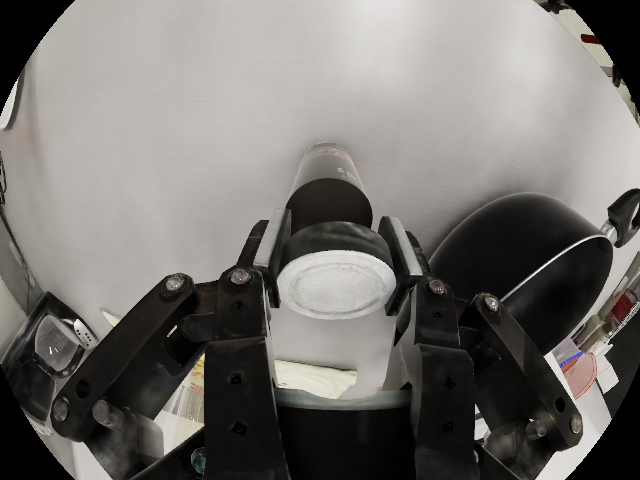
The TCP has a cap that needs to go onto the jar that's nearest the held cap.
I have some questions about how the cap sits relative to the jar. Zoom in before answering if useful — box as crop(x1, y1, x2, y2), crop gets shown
crop(220, 140, 440, 360)
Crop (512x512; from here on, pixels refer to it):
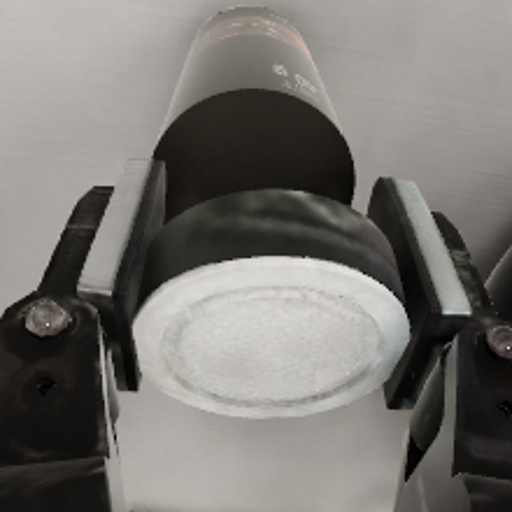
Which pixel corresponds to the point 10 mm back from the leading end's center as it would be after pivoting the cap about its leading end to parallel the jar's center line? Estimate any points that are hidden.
(270, 332)
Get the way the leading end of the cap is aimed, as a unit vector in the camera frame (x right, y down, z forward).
[0.02, -0.71, 0.71]
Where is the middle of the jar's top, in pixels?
(252, 187)
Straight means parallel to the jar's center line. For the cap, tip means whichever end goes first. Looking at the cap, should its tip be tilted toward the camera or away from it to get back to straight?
away
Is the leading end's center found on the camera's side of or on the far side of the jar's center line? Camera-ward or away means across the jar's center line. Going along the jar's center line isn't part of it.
Far side
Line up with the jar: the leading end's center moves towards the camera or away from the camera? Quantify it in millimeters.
Towards, 3.5 mm
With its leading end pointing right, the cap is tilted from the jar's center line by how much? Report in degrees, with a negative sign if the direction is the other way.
1
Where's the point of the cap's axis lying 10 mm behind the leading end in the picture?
(270, 340)
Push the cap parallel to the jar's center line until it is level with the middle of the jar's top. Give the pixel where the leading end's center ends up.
(264, 203)
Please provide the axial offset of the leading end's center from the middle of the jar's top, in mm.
26.3 mm
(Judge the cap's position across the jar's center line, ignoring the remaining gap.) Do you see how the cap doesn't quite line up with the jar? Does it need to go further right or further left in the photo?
It needs to go further left.
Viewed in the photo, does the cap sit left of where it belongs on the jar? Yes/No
No
